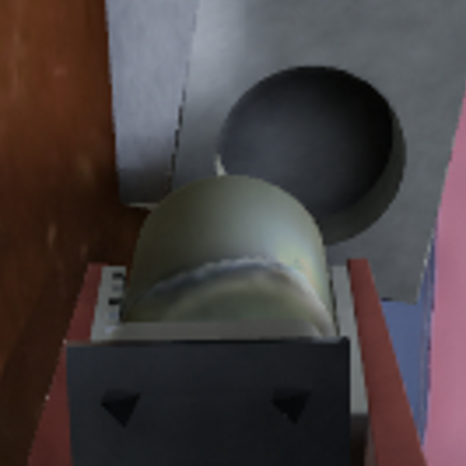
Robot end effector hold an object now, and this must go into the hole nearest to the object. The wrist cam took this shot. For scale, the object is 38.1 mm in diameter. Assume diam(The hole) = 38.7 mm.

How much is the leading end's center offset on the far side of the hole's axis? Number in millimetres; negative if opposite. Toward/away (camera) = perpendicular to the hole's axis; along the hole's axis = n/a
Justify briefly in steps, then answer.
Leading end at [229, 260], hole at [311, 159]
Gap along the axis ≈ 7.5 mm
Pushed straight in, it lands at [229, 246]
Its miss has a component of 76.1 px to the far side
Scale that way ≈ 4.59 px/mm
Offset = 76.1 / 4.59 = 16.6 mm
Answer: 16.6
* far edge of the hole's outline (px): [321, 247]
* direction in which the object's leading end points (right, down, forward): [0.02, -0.38, 0.92]
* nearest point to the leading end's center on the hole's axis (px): [314, 170]
